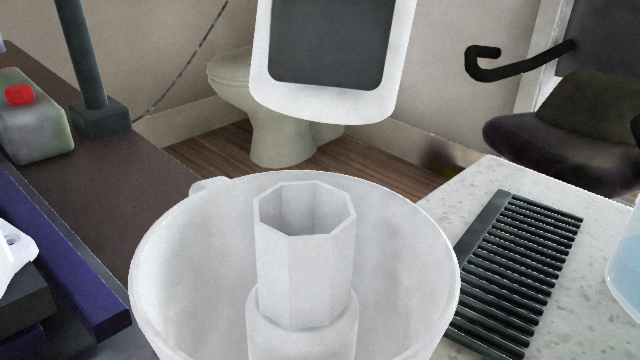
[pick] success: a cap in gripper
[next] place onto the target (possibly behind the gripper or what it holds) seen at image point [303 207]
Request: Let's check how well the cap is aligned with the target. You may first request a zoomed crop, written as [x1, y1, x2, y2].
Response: [200, 10, 500, 310]
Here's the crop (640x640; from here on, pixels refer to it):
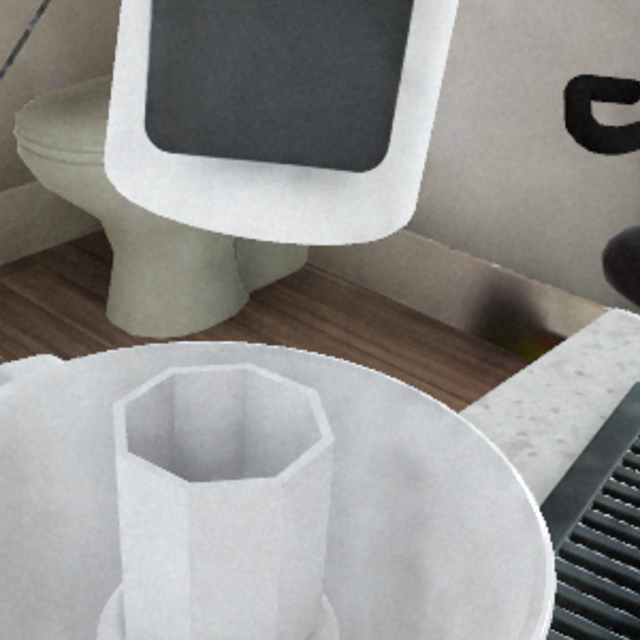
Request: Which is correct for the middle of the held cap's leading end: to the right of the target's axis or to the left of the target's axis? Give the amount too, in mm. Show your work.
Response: Bottom at x=257, y=198, target at x=220, y=421
Gap along the axis ≈ 30.4 mm
Pushed straight on, it lands at x=251, y=423
Its miss has a component of 30.6 px to the right
Scale that way ≈ 7.91 px/mm
Offset = 30.6 / 7.91 = 3.9 mm
=> 3.9 mm right
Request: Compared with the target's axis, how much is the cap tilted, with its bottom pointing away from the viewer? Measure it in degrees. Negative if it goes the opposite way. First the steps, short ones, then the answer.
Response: Bottom at x=257, y=198
10 mm back along its center line: x=271, y=108
If it were straight, that would be at x=260, y=110
The difference has a component of 3.9 px away from the viewer
At about 2.97 px/mm, that's 3.9 / 2.97 = 1.3 mm
Its upper end leans asin(1.3 / 10) = 7° that way, so its bottom points toward the viewer
=> -7
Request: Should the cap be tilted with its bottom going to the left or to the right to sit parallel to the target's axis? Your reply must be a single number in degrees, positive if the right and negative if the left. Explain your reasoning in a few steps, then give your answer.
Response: Bottom at x=257, y=198
10 mm back along its center line: x=271, y=108
If it were straight, that would be at x=260, y=110
The difference has a component of 11.6 px to the right
At about 9.4 px/mm, that's 11.6 / 9.4 = 1.2 mm
Its upper end leans asin(1.2 / 10) = 7° that way, so its bottom points to the left
=> 7
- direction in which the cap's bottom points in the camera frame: [-0.15, 0.90, 0.40]
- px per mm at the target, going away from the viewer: 4.5
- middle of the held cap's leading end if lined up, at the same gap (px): x=222, y=196
